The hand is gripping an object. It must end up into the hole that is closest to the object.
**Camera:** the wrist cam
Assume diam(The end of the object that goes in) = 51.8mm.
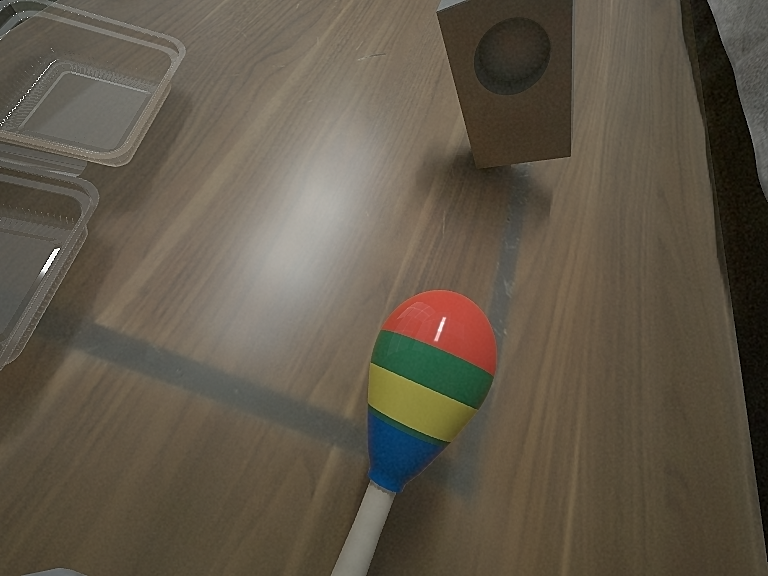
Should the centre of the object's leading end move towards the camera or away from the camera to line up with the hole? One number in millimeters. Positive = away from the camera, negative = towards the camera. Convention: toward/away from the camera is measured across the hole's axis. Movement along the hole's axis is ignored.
-4.8
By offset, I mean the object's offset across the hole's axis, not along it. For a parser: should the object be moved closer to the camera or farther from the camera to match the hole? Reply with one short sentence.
It should be moved closer to the camera.
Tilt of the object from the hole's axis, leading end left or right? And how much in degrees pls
right, 7°
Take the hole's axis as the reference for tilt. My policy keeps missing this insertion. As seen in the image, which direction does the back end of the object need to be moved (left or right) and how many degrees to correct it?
Right, 7 degrees
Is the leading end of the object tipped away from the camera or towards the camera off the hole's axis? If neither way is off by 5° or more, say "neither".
towards
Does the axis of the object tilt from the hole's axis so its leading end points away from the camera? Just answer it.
no
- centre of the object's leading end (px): [457, 295]
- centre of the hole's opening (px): [510, 59]
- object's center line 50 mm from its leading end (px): [420, 390]
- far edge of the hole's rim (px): [502, 95]
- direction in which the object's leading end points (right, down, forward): [0.40, -0.89, 0.21]
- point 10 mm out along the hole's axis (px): [508, 67]
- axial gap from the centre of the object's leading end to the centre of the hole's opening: 201.3 mm
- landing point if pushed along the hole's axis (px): [512, 66]
